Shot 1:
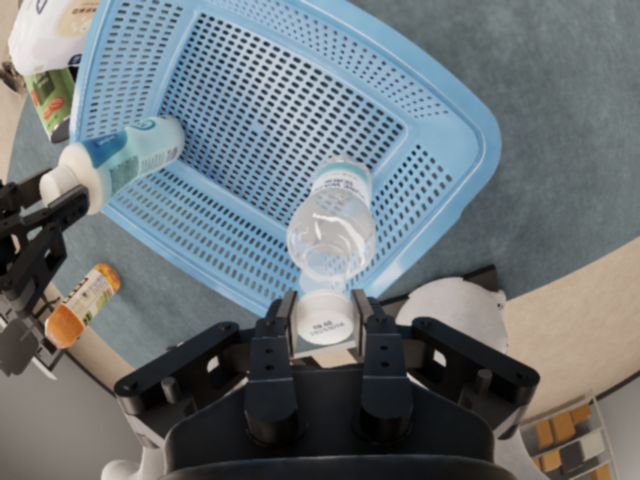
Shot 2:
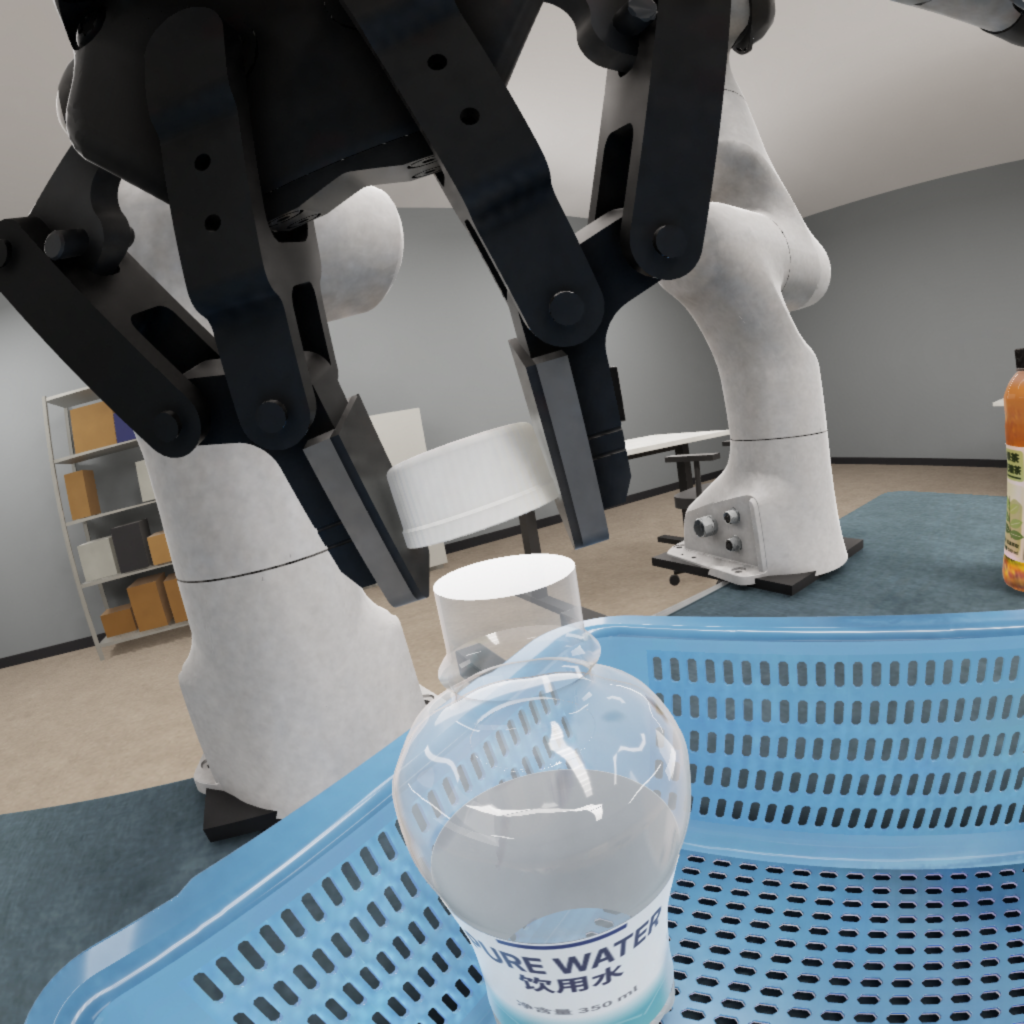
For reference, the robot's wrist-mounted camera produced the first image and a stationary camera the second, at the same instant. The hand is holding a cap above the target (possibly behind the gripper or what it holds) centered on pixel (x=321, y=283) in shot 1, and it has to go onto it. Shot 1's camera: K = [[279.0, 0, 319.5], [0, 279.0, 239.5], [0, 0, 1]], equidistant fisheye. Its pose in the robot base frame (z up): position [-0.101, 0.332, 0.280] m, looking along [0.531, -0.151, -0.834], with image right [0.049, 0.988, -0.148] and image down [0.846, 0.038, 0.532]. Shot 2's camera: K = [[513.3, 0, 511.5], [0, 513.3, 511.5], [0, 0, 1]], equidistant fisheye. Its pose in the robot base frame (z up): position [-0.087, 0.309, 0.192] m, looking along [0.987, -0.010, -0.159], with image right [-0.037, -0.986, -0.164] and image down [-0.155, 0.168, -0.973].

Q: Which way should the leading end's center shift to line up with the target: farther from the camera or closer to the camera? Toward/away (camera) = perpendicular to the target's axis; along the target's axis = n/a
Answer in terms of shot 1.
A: closer

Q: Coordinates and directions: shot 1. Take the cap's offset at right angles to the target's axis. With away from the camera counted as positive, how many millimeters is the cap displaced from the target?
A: 9.7 mm

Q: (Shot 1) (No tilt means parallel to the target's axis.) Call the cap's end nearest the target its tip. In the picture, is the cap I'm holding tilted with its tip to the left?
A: Yes

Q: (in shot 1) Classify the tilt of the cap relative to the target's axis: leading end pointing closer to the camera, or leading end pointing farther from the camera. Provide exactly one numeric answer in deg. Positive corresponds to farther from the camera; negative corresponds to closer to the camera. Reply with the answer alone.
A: -2

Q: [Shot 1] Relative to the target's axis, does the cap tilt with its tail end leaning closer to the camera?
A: no

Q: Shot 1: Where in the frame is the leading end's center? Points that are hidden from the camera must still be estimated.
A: (324, 308)

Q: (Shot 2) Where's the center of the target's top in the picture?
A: (503, 574)

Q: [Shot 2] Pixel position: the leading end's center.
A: (483, 520)

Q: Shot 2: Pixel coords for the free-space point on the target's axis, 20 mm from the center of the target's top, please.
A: (483, 459)

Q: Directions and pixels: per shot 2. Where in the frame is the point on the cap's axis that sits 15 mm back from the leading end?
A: (457, 445)

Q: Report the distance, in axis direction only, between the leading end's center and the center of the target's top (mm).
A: 8.2 mm

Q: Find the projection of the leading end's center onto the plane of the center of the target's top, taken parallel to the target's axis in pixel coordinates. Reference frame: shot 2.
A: (490, 561)

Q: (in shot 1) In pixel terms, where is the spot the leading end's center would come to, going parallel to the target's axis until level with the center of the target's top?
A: (326, 297)

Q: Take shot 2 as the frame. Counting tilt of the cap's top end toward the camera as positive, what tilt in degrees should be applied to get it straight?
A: 4°
